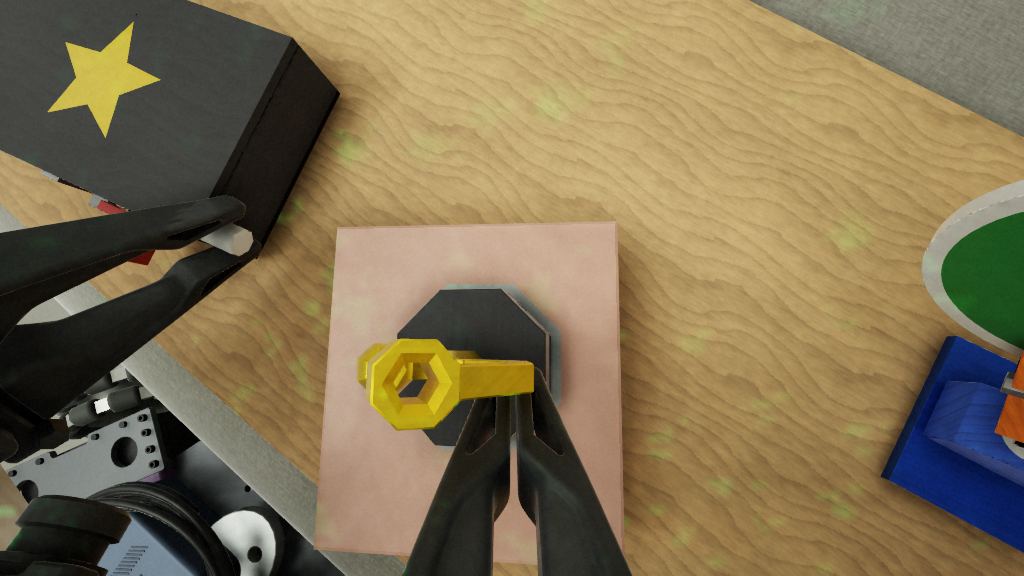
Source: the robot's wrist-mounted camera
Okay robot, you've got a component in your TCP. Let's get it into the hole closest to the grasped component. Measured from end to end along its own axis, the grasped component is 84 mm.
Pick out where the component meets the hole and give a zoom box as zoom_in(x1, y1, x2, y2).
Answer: zoom_in(270, 206, 640, 576)
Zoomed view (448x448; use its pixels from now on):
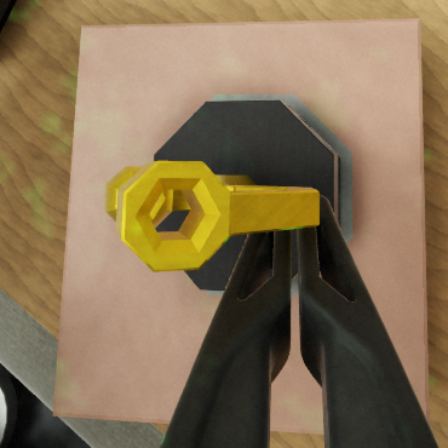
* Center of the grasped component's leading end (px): (250, 192)
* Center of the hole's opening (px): (252, 192)
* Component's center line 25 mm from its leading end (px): (219, 196)
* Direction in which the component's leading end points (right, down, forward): [0.19, 0.14, 0.97]
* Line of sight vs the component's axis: 16°
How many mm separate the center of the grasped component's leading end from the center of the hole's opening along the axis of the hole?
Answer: Can't tell exactly from nearly end-on: roughly 0 to 11 mm. A look from the side would settle it.
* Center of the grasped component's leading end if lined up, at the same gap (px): (249, 192)
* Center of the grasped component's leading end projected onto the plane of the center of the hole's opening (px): (253, 192)
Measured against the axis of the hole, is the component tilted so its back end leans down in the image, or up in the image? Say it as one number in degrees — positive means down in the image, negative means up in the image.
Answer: 0
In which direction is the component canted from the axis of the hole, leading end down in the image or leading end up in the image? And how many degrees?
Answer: 0°
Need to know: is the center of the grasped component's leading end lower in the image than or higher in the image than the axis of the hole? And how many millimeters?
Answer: 0 mm
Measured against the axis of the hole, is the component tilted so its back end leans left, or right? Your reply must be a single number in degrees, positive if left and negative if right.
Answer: +4
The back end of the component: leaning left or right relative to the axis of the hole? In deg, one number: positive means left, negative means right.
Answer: +4
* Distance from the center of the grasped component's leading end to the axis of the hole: 0 mm
